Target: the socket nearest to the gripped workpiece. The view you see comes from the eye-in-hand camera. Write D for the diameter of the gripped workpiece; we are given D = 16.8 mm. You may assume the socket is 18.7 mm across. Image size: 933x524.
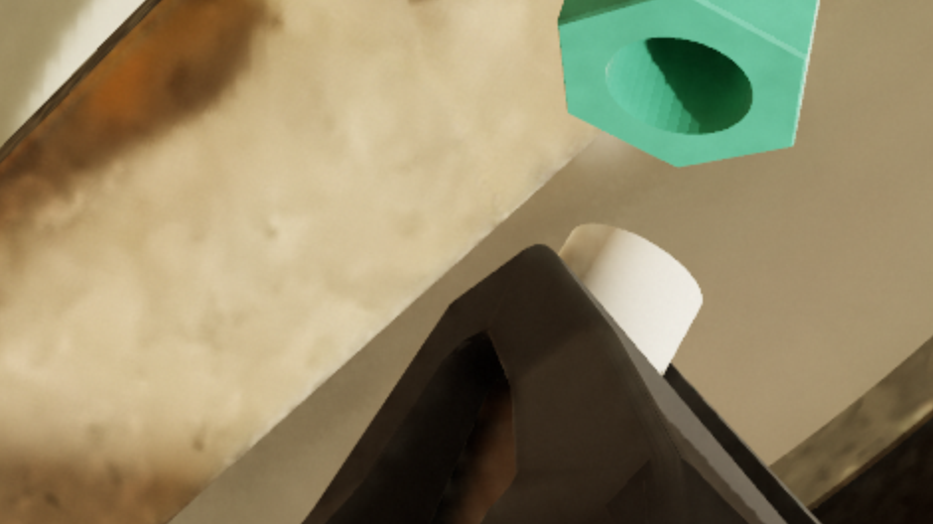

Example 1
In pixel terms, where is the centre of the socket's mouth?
(678, 88)

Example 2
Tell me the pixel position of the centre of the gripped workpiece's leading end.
(635, 270)

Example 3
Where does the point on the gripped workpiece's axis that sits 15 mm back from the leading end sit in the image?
(571, 378)

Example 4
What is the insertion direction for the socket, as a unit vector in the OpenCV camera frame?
[0.23, -0.84, 0.50]

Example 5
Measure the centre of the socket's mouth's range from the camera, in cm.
15.4 cm

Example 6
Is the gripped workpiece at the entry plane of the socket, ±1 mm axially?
no

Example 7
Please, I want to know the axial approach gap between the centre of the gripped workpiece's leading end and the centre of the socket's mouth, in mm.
27.0

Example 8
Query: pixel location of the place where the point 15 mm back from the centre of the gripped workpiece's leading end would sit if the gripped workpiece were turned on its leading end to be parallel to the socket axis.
(606, 388)

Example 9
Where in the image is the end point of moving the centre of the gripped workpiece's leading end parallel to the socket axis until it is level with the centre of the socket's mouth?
(680, 87)

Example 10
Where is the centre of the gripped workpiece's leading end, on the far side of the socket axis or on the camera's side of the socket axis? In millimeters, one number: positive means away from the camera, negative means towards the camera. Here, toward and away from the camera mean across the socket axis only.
-0.2

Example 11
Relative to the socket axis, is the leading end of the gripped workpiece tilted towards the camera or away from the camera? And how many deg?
5° towards

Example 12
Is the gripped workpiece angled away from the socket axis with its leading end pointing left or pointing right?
right

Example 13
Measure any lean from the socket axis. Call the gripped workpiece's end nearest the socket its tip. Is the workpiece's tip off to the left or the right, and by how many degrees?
The right, 15°
